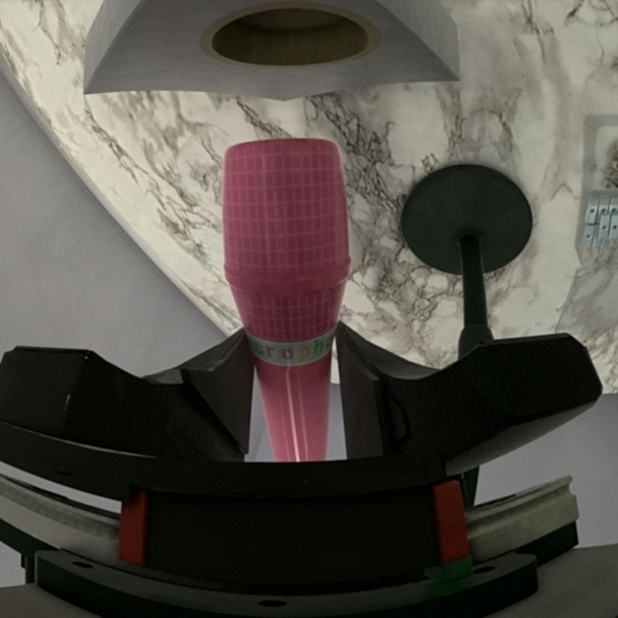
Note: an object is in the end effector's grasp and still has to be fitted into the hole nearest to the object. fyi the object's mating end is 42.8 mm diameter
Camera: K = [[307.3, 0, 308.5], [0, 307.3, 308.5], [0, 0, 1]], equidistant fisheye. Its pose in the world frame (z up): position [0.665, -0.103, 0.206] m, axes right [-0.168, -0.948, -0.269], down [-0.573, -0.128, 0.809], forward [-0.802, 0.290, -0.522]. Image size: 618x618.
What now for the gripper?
Shift the object 3.1 mm to the right and 21.6 mm toward the viewer. Then push it straight in.

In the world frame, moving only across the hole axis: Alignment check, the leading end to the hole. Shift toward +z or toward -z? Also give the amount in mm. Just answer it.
+z, 16.3 mm

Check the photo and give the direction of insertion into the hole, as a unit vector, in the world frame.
[0.87, 0.00, -0.49]

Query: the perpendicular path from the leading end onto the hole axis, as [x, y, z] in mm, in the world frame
[9.3, -11.2, 16.3]

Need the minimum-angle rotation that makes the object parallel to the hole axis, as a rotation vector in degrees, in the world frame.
[0, 2, 0]
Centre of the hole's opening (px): [290, 42]
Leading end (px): [281, 141]
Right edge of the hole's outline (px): [367, 46]
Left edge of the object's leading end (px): [226, 146]
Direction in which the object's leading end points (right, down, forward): [-0.03, -0.89, -0.46]
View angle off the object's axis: 86°
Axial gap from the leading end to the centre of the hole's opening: 28.6 mm
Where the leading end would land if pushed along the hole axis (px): [280, 65]
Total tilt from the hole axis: 2°
